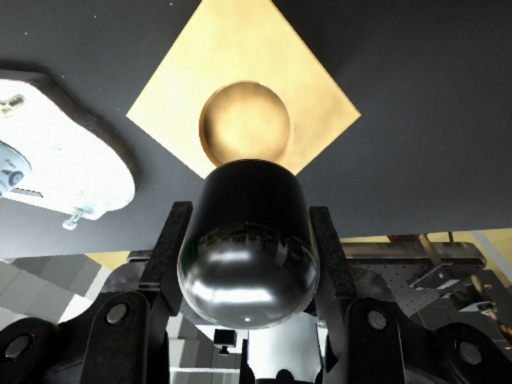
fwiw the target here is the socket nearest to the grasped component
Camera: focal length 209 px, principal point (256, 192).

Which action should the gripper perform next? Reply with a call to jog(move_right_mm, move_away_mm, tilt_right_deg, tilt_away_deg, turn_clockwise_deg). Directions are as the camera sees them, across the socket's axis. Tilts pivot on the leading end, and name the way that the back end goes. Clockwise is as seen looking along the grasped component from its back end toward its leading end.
jog(-6.2, -29.5, 0, -15, 0)
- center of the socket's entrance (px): (246, 133)
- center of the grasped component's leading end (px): (251, 204)
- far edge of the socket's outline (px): (242, 178)
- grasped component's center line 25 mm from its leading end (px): (250, 245)
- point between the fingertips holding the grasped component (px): (251, 214)
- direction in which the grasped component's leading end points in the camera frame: [0.01, -0.64, 0.77]
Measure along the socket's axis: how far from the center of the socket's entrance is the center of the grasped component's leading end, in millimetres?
Can't tell exactly when looking along the axis: about 21 to 35 mm. A side view would help.
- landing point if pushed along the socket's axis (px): (252, 181)
